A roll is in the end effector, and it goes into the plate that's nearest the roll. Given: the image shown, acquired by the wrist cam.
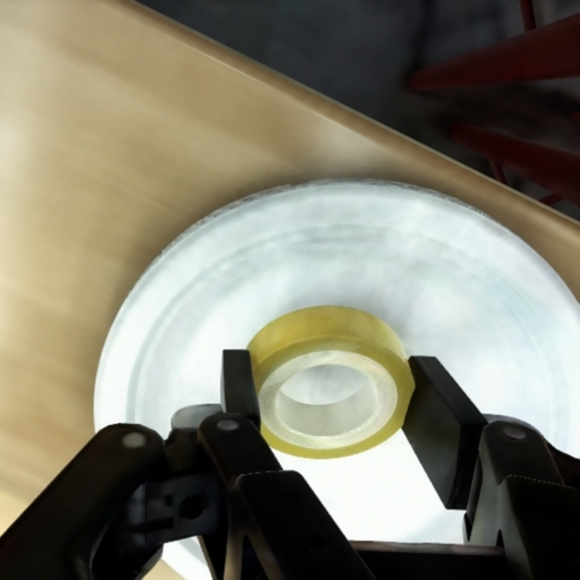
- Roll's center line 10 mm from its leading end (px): (326, 395)
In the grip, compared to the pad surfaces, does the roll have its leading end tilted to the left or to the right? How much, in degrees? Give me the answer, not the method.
1° right
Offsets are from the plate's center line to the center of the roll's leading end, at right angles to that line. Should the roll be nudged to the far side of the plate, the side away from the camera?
Yes
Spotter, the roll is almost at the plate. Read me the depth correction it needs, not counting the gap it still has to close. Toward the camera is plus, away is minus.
-27 mm
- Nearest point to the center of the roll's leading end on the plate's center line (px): (339, 451)
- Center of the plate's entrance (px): (336, 436)
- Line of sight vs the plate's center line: 32°
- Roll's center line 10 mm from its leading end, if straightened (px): (325, 386)
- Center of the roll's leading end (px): (321, 370)
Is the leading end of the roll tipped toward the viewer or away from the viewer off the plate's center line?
Toward
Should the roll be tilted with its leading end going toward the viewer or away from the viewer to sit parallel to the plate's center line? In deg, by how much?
17° away
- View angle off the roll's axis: 43°
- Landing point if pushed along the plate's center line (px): (318, 357)
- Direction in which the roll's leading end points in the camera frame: [0.04, -0.57, 0.82]
